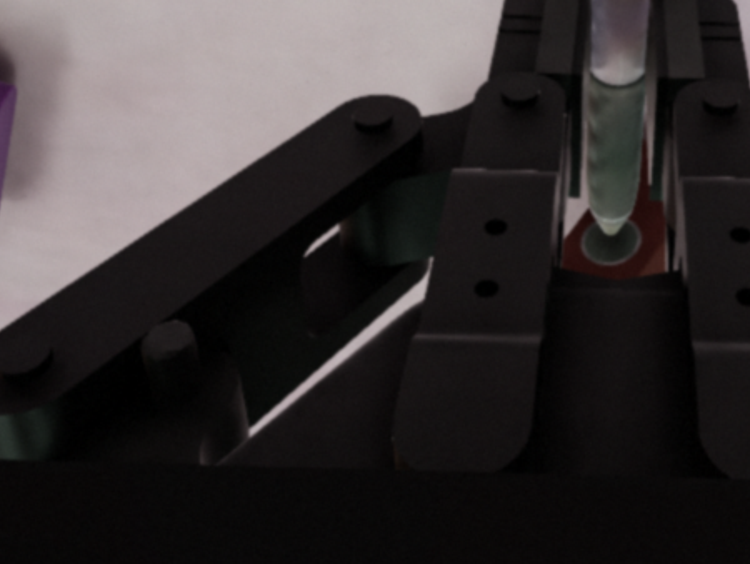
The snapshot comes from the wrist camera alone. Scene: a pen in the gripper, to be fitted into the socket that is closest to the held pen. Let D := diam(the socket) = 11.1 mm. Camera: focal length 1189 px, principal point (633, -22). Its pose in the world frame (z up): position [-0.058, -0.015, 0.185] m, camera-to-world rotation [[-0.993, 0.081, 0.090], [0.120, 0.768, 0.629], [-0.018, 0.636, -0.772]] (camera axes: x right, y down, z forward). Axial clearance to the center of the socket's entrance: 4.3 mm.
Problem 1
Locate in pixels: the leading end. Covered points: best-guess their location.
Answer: (610, 229)
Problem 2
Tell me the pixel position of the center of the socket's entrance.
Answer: (611, 240)
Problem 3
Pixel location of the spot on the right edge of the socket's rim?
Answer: (637, 234)
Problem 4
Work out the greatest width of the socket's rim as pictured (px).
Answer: 53 px
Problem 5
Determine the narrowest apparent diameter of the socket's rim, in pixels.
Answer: 42 px
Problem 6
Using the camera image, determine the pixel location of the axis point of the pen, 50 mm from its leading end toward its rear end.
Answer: (616, 75)
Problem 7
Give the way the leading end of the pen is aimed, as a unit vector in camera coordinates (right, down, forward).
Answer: [-0.04, 0.69, 0.72]
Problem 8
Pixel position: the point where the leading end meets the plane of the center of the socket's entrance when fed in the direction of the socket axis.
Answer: (613, 242)
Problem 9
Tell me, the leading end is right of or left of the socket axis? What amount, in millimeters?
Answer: Right, 0.4 mm
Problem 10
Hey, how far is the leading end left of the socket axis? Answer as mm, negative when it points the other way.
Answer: -0.4
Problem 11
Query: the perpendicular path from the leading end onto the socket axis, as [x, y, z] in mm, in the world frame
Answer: [0.5, 0.0, -0.6]
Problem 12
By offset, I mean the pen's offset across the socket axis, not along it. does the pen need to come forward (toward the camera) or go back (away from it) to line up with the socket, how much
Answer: back, 0.7 mm
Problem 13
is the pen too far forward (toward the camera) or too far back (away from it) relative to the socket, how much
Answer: too far forward, 0.7 mm
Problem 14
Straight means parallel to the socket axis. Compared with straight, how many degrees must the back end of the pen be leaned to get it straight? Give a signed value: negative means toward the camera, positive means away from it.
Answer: +9°
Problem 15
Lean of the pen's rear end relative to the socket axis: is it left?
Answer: No
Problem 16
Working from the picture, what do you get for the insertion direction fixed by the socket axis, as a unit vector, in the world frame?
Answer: [0.00, 1.00, 0.00]
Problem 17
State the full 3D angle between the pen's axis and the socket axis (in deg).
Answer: 11 degrees
